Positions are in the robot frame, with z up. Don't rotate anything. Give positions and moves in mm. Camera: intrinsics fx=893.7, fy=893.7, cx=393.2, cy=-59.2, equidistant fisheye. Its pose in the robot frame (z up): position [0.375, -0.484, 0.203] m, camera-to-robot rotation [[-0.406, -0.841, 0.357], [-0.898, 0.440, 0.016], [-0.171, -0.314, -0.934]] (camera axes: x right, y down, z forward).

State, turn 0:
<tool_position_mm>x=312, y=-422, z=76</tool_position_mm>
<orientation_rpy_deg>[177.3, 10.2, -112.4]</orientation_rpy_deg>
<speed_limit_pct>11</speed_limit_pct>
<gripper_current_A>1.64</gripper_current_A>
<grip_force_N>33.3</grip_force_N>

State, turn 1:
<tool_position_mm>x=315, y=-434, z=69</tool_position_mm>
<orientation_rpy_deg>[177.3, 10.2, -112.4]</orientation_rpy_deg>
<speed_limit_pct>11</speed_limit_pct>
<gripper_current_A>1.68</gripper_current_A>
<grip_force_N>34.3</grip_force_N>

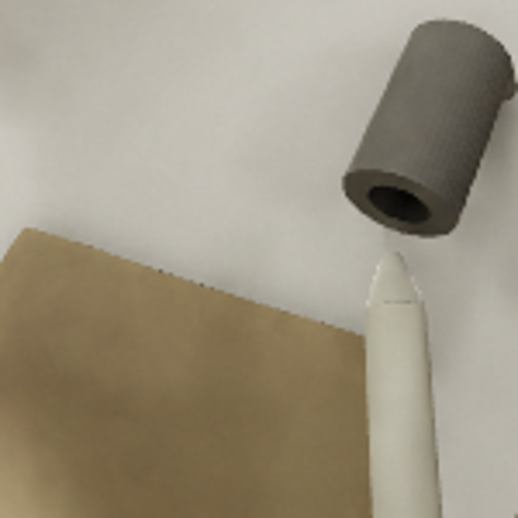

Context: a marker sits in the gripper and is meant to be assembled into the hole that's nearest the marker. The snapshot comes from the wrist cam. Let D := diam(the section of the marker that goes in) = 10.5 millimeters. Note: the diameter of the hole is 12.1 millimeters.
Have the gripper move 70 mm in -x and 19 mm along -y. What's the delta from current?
x=-70, y=-19, z=0
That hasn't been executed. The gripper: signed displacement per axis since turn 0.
x=3, y=-12, z=-7
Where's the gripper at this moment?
x=315, y=-434, z=69
